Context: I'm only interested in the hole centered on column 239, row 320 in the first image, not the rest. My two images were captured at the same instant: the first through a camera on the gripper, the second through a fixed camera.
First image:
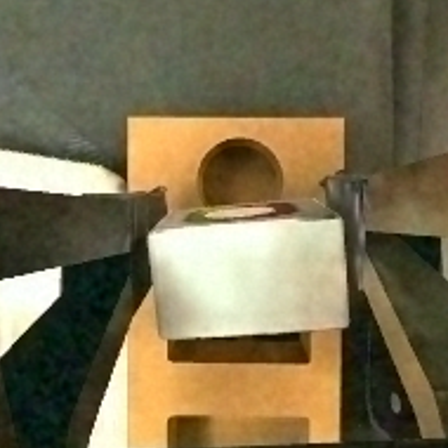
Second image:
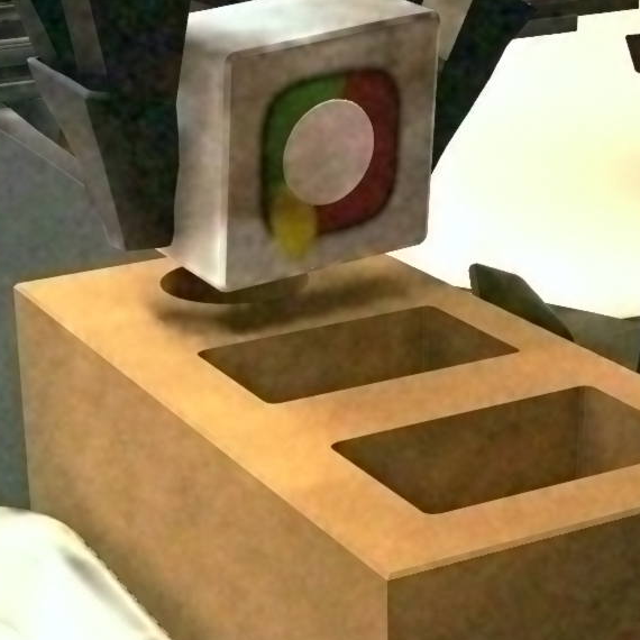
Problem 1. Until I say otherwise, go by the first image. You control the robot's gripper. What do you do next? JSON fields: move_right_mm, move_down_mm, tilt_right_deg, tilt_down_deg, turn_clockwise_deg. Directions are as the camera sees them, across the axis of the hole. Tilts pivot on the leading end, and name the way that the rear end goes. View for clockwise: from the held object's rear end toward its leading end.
{"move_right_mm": -1.6, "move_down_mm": 22.7, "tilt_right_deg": 1, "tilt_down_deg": -6, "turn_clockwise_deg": 5}
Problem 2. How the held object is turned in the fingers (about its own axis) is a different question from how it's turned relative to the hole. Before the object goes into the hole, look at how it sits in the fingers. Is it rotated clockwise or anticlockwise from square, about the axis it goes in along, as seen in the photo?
It's rotated anticlockwise from square.
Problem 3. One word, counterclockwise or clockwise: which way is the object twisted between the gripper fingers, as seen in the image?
counterclockwise
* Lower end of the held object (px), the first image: (245, 243)
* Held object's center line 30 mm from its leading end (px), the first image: (246, 272)
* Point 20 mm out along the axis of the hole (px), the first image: (239, 342)
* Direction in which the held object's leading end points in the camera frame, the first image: [0.02, -0.13, 0.99]
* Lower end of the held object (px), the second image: (288, 247)
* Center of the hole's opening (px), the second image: (356, 351)
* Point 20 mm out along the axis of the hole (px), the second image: (354, 216)
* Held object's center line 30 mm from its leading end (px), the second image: (291, 56)
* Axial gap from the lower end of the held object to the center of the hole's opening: 9.6 mm
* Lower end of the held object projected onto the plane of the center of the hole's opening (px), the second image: (290, 306)
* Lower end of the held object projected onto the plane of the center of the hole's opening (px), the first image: (244, 240)
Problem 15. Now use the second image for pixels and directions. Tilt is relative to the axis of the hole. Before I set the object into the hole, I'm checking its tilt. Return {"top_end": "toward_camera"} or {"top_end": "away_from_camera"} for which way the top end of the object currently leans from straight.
{"top_end": "toward_camera"}
